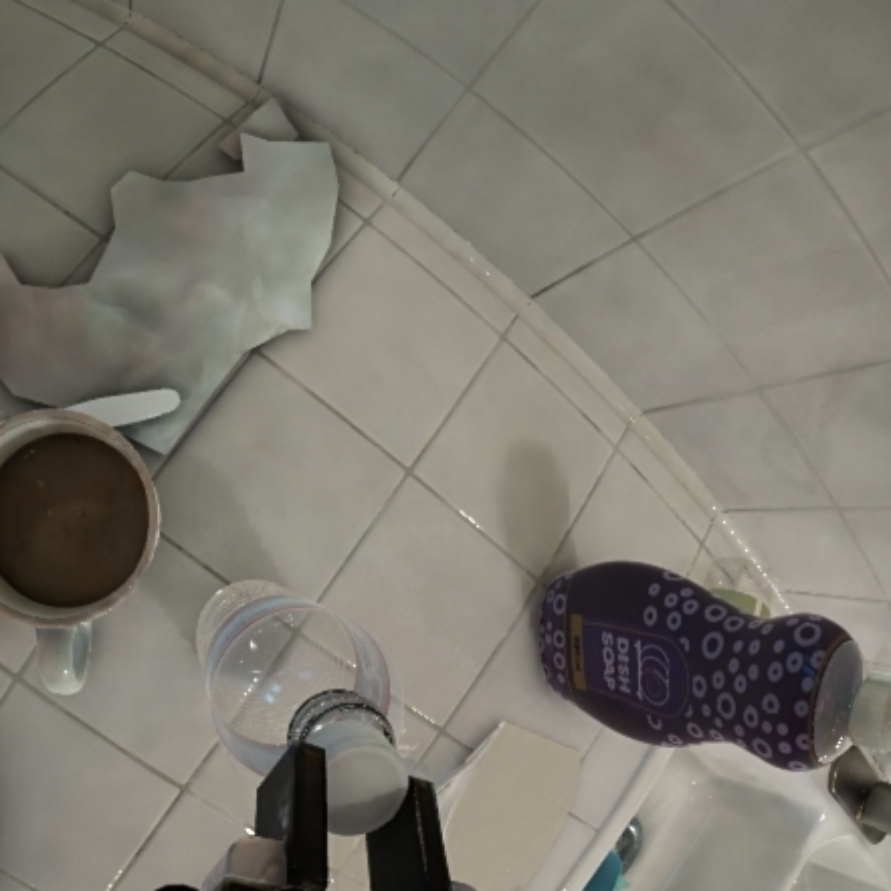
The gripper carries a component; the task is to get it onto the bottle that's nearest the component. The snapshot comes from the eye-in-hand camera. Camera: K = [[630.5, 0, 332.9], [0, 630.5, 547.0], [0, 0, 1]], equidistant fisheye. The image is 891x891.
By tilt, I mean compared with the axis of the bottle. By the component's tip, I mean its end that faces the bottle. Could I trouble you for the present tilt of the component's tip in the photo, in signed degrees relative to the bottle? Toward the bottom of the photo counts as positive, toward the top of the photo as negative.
-5°

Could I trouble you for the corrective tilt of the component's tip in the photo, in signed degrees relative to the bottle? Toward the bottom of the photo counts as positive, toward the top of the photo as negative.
+5°

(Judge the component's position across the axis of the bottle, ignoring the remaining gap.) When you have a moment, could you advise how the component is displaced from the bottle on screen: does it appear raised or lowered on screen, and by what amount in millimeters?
Lowered, 1.7 mm

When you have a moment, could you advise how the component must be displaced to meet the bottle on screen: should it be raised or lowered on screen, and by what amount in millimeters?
Raised, 1.7 mm

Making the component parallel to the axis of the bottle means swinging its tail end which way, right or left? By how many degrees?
left, 1°

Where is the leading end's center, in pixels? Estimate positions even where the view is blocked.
(342, 768)

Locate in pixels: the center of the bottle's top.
(352, 756)

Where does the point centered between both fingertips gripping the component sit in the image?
(343, 783)

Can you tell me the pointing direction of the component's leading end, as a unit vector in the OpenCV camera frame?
[-0.27, -0.11, 0.96]

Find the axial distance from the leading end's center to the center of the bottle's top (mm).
3.0 mm

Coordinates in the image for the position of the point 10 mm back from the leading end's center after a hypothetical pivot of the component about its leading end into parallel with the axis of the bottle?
(354, 783)

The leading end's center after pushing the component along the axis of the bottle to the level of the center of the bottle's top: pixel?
(339, 763)
